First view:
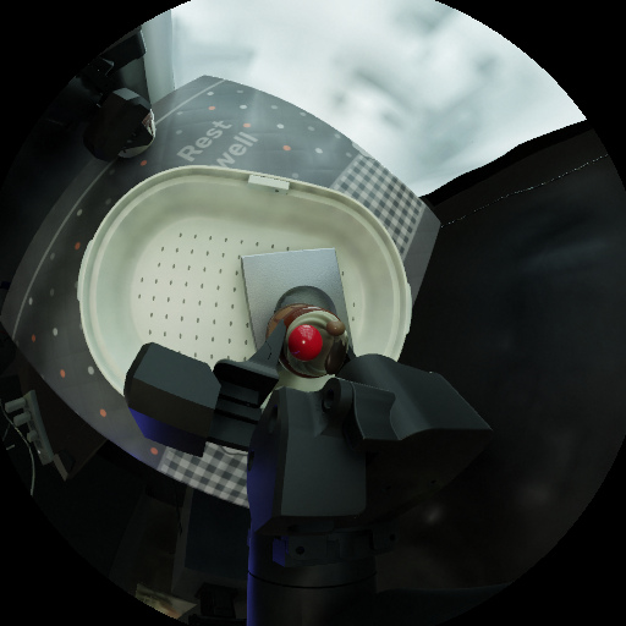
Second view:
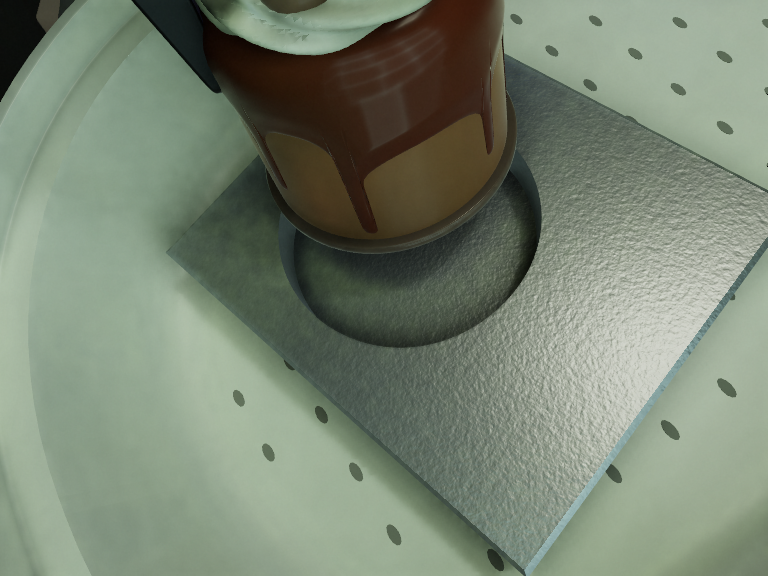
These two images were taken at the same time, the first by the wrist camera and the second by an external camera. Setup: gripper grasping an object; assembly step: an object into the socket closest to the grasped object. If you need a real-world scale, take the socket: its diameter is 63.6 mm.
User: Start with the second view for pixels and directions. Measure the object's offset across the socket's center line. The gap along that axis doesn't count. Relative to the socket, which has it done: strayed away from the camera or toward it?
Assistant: away
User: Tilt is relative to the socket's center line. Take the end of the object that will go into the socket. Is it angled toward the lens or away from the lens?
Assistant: Toward the lens
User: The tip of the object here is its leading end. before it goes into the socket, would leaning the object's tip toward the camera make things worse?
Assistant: yes
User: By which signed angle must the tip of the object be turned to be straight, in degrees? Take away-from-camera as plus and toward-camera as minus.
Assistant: +5°
